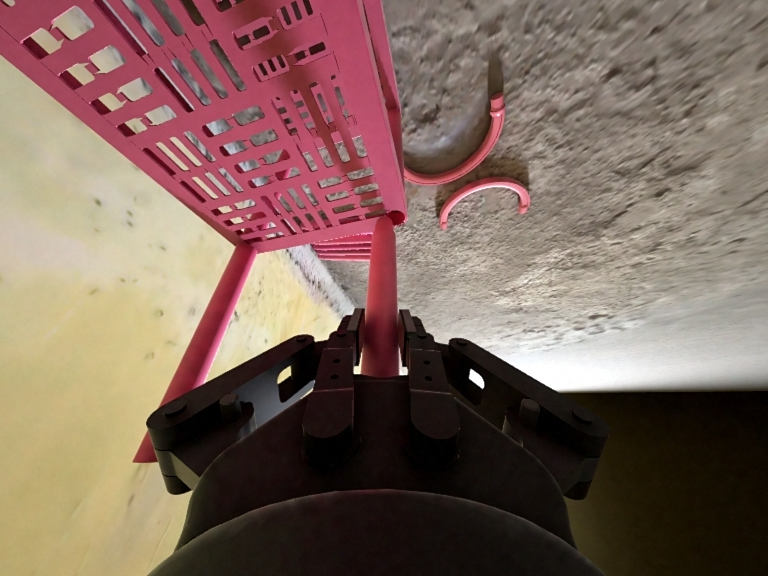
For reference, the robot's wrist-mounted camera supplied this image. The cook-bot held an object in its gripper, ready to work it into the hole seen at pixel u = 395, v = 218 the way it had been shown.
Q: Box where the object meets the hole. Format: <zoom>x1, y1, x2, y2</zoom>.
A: <zoom>330, 180, 430, 280</zoom>
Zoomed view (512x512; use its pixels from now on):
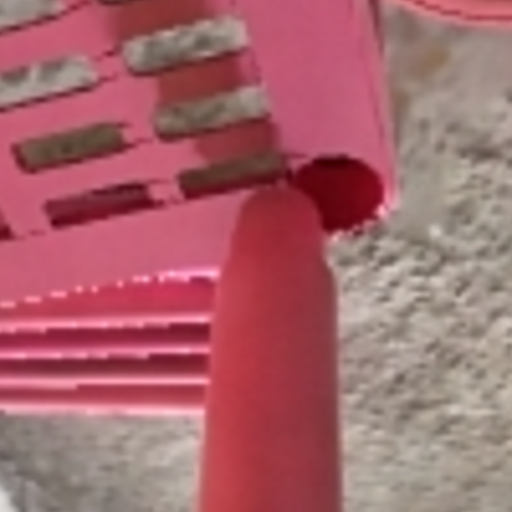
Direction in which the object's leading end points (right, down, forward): [0.02, -0.76, 0.65]
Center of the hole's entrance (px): [335, 195]
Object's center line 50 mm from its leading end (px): [274, 374]
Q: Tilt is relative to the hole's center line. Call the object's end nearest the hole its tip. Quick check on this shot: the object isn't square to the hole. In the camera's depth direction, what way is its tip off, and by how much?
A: Away from the camera, 9°
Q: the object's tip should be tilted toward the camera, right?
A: yes
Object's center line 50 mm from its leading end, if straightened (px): [274, 403]
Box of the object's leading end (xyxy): [236, 185, 319, 257]
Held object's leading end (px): [278, 222]
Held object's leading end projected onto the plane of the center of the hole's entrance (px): [278, 206]
